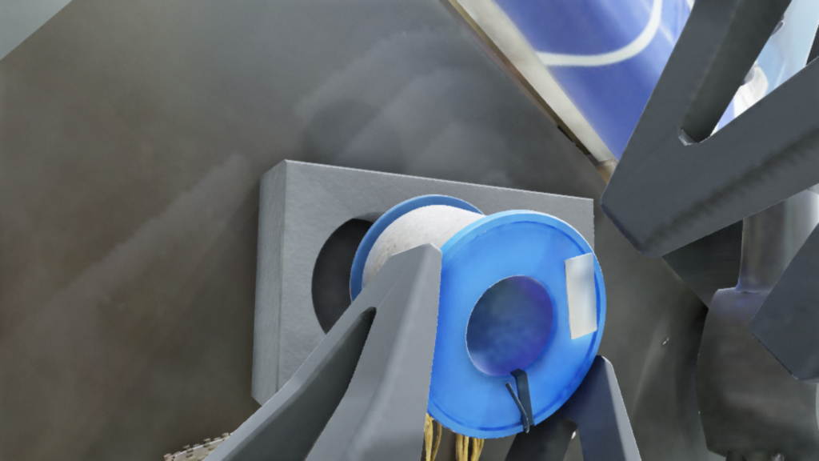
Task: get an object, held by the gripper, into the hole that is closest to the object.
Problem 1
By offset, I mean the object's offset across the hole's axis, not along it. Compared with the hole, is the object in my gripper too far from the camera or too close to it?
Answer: It's too close to the camera.
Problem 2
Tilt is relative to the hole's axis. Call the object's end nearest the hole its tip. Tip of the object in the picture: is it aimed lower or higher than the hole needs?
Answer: higher
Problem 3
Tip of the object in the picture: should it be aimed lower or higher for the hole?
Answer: lower
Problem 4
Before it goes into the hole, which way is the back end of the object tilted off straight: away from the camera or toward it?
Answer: The back end is tilted 5° toward the camera.
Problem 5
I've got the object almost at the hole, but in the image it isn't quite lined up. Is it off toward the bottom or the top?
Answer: top
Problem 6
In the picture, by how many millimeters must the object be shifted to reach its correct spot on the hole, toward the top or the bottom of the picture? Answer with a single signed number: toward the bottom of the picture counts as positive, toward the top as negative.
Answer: +2.9 mm
